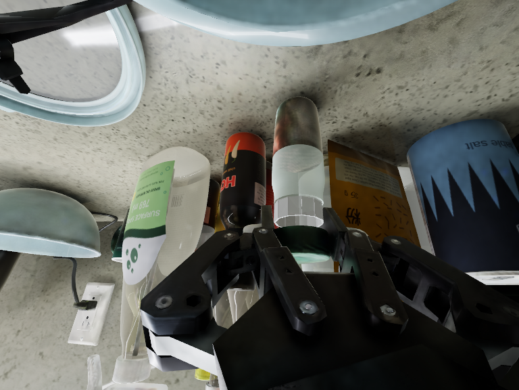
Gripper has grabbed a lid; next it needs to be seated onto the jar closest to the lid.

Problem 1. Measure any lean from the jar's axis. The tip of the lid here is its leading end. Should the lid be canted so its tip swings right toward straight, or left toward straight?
Right
